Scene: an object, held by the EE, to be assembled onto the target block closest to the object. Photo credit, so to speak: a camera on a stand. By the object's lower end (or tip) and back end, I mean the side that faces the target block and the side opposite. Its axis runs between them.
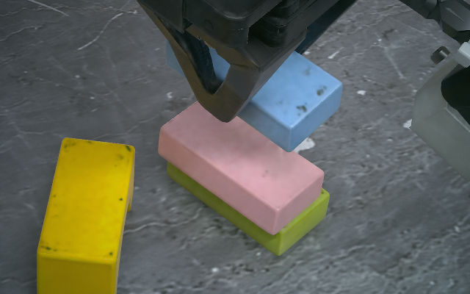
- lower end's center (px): [251, 87]
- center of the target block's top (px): [242, 148]
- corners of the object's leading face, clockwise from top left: [164, 65], [216, 23], [340, 109], [289, 155]
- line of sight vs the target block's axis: 45°
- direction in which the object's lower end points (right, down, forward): [-0.03, 0.60, 0.80]
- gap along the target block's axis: 32.6 mm
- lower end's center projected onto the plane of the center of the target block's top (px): [241, 148]
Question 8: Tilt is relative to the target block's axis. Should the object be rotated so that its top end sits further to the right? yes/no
yes
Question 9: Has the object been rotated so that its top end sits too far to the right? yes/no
no
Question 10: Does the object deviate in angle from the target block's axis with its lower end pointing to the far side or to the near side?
far side
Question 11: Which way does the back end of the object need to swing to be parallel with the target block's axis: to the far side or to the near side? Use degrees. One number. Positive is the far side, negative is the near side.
8
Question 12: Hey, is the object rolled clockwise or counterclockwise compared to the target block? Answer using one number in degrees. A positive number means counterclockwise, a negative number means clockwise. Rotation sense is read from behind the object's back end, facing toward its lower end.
-1
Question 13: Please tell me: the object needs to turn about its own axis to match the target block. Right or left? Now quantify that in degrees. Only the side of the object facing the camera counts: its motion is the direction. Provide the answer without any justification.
1° right
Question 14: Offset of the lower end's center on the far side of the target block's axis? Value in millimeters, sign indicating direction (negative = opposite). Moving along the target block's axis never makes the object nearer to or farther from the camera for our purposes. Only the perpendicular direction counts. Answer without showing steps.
0.1
